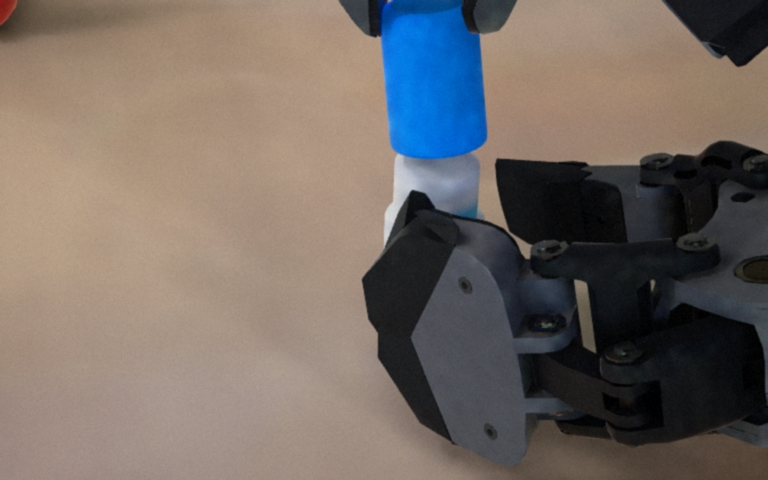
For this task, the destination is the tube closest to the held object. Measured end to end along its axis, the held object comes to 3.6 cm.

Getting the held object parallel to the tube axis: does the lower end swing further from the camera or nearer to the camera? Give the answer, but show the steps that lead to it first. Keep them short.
If it were straight, the held object would be seen about 59° from end-on
It's seen about 68° from end-on
Its top leans 68 - 59 = 9° further from the camera, so its lower end points nearer to the camera
Final answer: Further

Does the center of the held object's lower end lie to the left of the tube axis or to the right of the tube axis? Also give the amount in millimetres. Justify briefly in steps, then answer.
Lower end at [438, 140], tube at [437, 160]
Gap along the axis ≈ 6.0 mm
Pushed straight on, it lands at [437, 160]
Its miss has a component of 0.2 px to the right
Scale that way ≈ 3.94 px/mm
Offset = 0.2 / 3.94 = 0.1 mm
Final answer: 0.1 mm right

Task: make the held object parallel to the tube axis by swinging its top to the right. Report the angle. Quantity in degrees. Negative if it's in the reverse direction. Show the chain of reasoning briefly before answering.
Lower end at [438, 140]
30 mm back along its center line: [429, 26]
If it were straight, that would be at [444, 33]
The difference has a component of 15.2 px to the left
At about 4.11 px/mm, that's 15.2 / 4.11 = 3.7 mm
Its top leans asin(3.7 / 30) = 7° that way, so its lower end points to the right
Final answer: 7
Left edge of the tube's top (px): [394, 158]
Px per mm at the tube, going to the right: 3.9
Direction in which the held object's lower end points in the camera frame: [0.09, 0.90, 0.42]
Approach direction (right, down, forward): [-0.02, 0.83, 0.56]
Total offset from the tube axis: 0.2 mm
